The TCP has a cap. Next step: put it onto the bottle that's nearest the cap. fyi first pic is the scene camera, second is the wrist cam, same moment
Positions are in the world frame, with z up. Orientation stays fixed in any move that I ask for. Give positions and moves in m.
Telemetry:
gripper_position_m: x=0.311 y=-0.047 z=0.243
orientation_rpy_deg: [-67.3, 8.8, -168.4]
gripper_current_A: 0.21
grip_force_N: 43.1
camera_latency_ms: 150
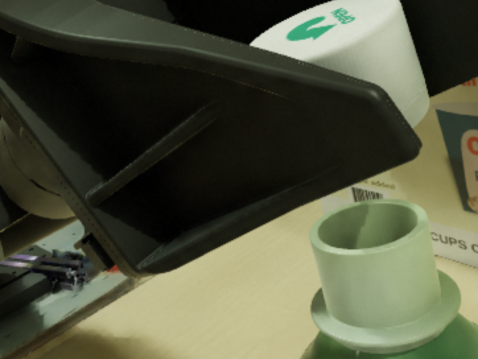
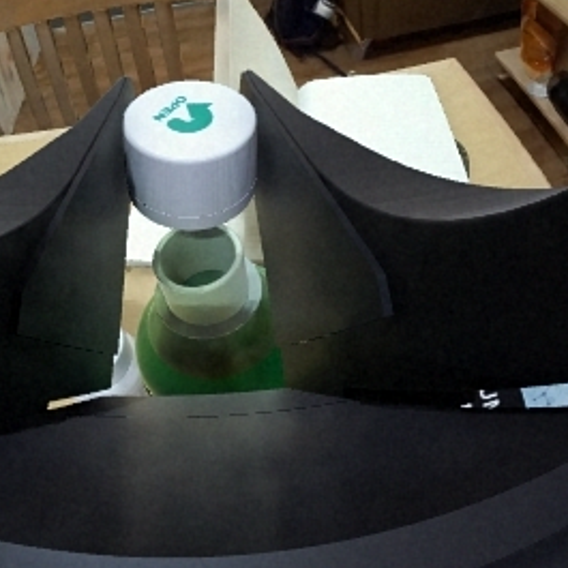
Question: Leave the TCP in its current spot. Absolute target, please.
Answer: x=0.311 y=-0.047 z=0.243
